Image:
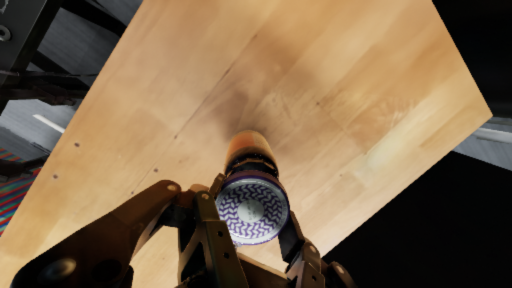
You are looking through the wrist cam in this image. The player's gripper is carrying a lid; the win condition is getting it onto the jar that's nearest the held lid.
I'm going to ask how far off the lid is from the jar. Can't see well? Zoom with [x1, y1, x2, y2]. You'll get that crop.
[180, 120, 320, 260]
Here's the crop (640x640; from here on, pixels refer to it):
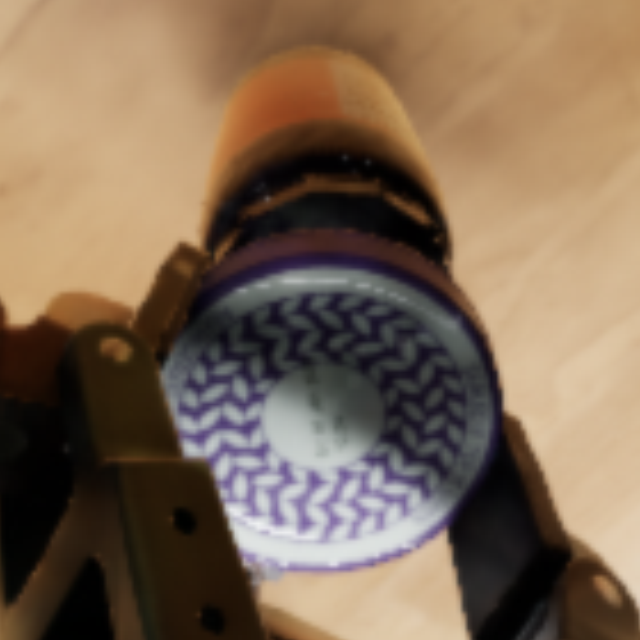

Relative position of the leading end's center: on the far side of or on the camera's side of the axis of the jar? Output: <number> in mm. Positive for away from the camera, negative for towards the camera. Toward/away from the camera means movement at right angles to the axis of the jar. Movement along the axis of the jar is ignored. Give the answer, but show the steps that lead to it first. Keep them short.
Leading end at x=324, y=390, jar at x=332, y=302
Gap along the axis ≈ 36.3 mm
Pushed straight on, it lands at x=316, y=289
Its miss has a component of 15.0 px towards the camera
Scale that way ≈ 3.59 px/mm
Offset = 15.0 / 3.59 = 4.2 mm
Answer: -4.2

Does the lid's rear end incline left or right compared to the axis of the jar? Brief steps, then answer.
Leading end at x=324, y=390
10 mm back along its center line: x=323, y=423
If it were straight, that would be at x=326, y=427
The difference has a component of 2.5 px left
At about 5.55 px/mm, that's 2.5 / 5.55 = 0.5 mm
Its rear end leans asin(0.5 / 10) = 3° that way, so its leading end points right
Answer: left

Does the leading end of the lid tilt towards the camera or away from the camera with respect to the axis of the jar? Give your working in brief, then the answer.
If it were straight, the lid would be seen about 39° from end-on
It's seen about 34° from end-on
Its rear end leans 39 - 34 = 5° towards the camera, so its leading end points away from the camera
Answer: away
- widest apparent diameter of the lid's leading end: 346 px
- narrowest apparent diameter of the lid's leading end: 307 px
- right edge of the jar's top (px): x=454, y=289
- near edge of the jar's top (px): x=322, y=189
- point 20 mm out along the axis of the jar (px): x=338, y=353
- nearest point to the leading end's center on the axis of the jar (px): x=344, y=405
